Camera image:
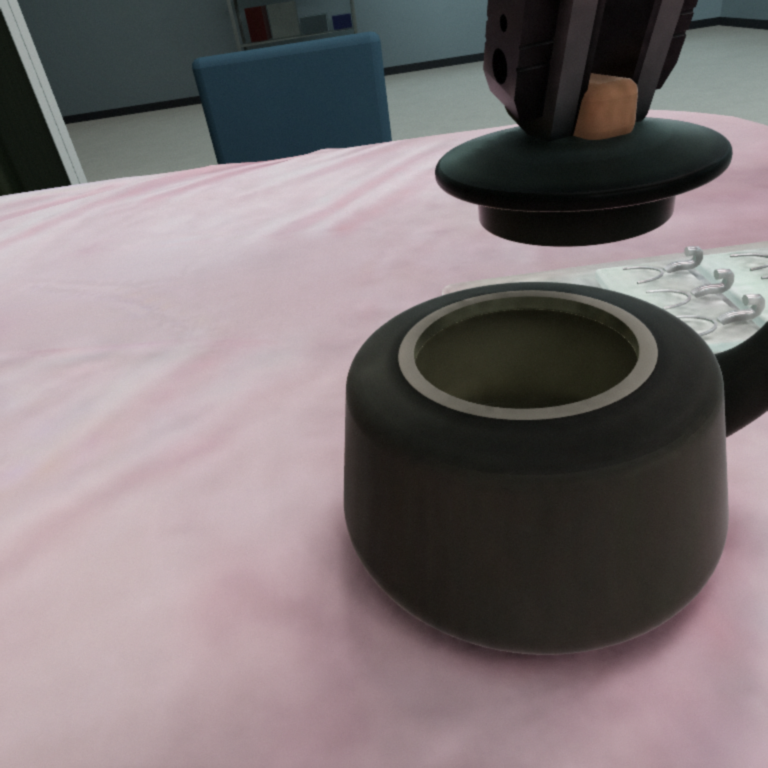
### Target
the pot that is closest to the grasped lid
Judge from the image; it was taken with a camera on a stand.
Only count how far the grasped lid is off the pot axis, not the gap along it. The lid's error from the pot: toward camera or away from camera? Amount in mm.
Away from camera, 16.1 mm.
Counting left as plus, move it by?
10.6 mm
